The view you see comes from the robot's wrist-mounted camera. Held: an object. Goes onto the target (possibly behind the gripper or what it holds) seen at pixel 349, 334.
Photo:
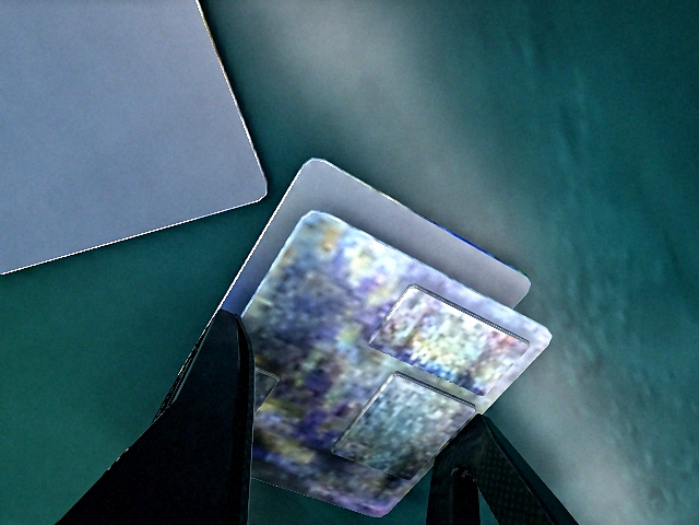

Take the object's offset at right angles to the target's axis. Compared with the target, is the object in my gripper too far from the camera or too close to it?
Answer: It's too far from the camera.
